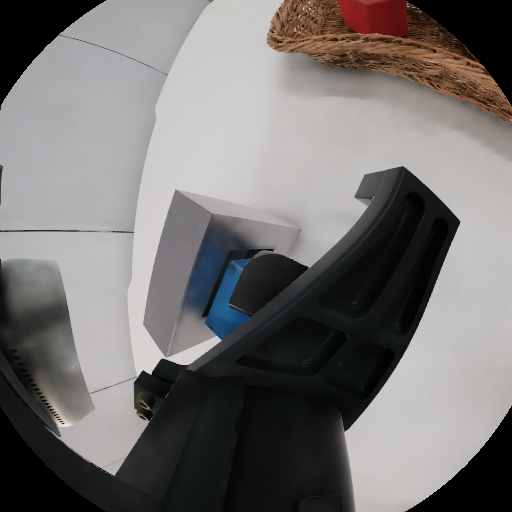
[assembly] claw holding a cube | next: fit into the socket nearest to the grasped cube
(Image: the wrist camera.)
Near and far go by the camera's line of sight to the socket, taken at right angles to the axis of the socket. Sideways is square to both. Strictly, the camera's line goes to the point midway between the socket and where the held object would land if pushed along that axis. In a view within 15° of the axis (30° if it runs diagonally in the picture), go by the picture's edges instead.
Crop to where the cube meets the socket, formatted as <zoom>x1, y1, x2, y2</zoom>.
<zoom>160, 220, 310, 370</zoom>
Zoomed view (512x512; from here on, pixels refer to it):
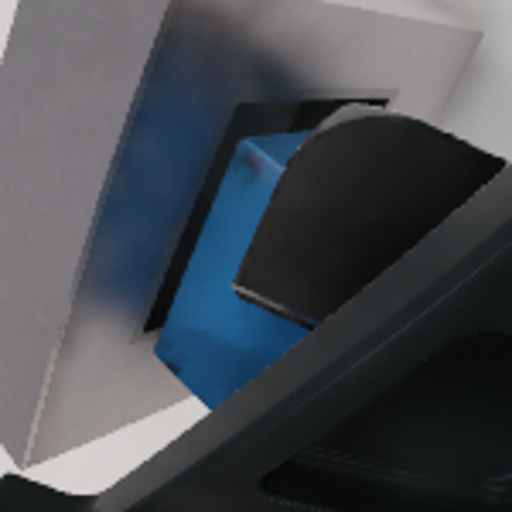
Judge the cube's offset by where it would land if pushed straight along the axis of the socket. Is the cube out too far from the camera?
Yes
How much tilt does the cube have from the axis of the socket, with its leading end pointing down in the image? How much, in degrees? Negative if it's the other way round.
1
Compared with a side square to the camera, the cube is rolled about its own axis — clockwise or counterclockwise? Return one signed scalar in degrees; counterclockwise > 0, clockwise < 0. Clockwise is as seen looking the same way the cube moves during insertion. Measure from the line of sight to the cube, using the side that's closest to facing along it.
32
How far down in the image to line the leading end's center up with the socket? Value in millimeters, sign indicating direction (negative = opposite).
-3.3
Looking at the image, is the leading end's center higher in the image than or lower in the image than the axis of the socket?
lower
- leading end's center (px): [274, 231]
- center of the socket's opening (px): [273, 209]
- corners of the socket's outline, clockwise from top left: [236, 102], [390, 97], [297, 277], [141, 334]
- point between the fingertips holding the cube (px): [378, 282]
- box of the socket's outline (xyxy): [141, 97, 390, 334]
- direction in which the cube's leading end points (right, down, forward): [-0.73, -0.51, 0.46]
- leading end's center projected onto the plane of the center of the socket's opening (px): [269, 227]
